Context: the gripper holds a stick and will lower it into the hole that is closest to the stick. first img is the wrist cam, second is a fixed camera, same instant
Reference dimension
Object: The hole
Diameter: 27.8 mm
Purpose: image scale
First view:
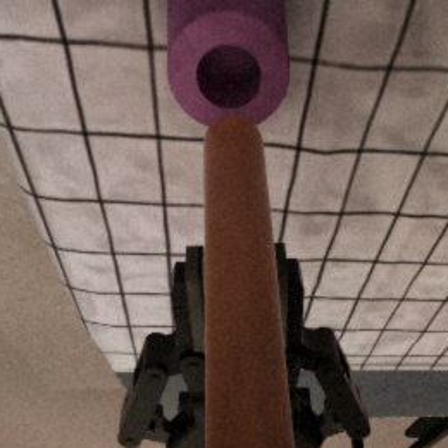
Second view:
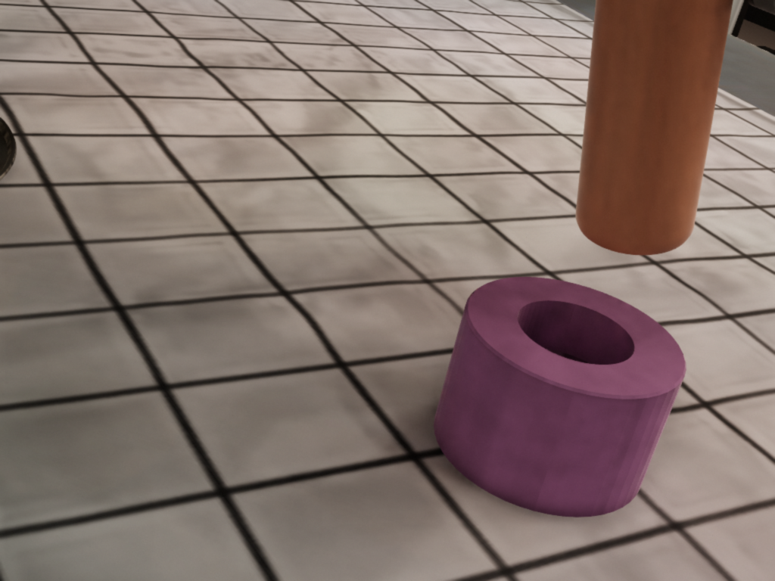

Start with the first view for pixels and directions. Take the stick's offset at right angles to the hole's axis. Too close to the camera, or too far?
Too far.
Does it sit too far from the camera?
Yes.
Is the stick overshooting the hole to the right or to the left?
right
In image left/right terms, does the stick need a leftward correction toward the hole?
Yes
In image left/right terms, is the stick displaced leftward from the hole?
No
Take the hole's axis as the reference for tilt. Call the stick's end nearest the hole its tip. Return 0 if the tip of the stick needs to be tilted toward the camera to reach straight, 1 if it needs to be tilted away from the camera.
0
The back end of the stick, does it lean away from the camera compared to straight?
No
